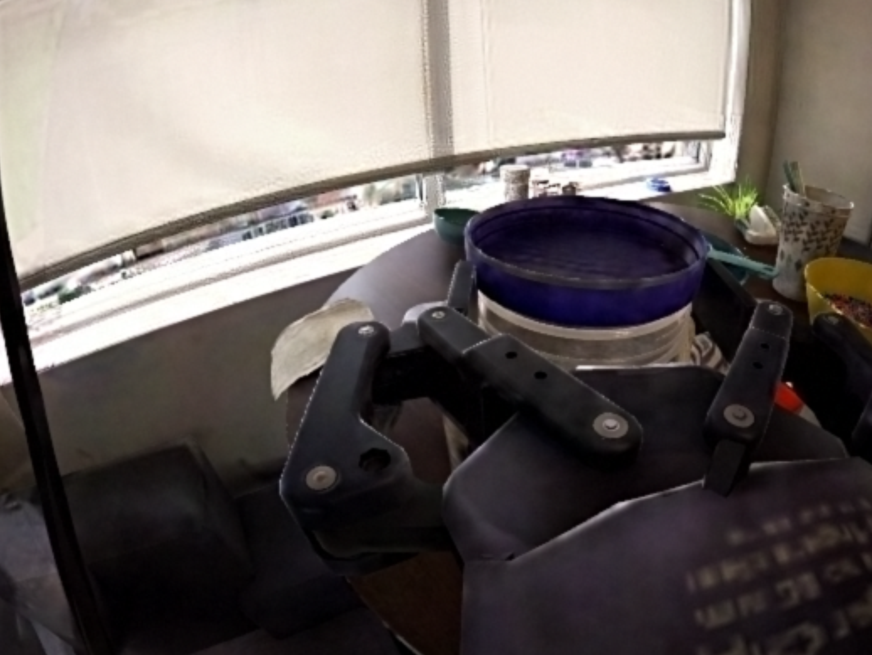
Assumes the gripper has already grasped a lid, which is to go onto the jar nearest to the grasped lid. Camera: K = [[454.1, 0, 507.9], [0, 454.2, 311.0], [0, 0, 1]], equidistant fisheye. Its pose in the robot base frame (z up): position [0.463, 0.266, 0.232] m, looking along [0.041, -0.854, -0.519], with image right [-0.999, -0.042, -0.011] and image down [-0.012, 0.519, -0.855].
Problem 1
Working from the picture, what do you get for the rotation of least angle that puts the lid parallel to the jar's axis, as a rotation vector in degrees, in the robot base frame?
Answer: [-1, 0, 0]
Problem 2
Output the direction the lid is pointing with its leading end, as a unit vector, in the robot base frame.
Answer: [0.00, 0.02, -1.00]
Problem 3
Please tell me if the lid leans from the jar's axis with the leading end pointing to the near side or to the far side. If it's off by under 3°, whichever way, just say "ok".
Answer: ok
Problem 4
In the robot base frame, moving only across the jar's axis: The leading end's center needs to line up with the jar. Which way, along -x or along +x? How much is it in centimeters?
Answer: -x, 0.07 cm
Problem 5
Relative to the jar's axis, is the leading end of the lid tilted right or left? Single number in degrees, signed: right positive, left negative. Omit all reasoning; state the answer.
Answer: 0
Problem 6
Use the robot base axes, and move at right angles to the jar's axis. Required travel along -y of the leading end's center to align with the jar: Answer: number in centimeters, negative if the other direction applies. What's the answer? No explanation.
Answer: 0.52
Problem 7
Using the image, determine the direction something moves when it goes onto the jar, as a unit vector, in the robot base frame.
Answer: [0.00, 0.00, -1.00]
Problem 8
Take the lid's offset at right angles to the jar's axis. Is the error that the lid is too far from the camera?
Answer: No
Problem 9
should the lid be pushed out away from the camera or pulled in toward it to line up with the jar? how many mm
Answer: pushed out away from the camera, 5.3 mm
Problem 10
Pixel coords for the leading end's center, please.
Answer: (584, 267)
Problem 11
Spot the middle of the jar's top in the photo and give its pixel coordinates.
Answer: (583, 271)
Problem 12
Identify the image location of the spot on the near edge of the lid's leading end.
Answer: (579, 328)
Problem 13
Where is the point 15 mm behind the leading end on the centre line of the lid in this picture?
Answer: (586, 231)
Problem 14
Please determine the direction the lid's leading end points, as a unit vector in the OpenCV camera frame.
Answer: [0.01, 0.86, 0.50]
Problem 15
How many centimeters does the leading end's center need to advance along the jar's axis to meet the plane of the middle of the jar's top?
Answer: 0.43 cm
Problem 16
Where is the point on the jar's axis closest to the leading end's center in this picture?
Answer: (584, 261)
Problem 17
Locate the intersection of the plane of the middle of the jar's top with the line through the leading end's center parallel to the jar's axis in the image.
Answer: (583, 276)
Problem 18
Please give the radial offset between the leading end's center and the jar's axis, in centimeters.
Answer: 0.53 cm
